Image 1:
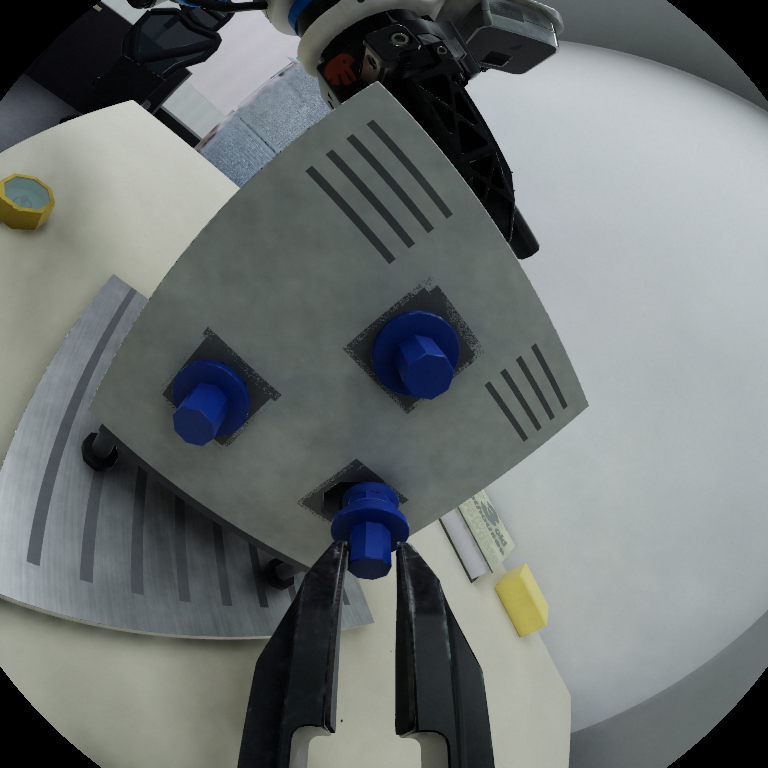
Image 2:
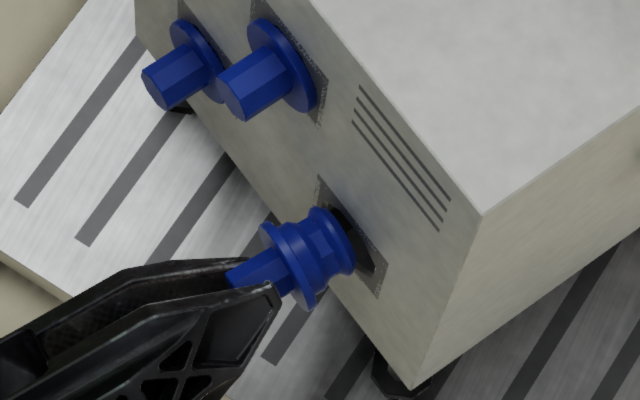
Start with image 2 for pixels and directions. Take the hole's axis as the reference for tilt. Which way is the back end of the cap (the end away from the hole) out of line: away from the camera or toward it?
Away from the camera
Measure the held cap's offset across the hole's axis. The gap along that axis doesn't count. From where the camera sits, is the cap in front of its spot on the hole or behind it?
in front
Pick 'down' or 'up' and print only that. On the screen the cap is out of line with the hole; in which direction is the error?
up
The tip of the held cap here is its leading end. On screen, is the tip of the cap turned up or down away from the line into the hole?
down
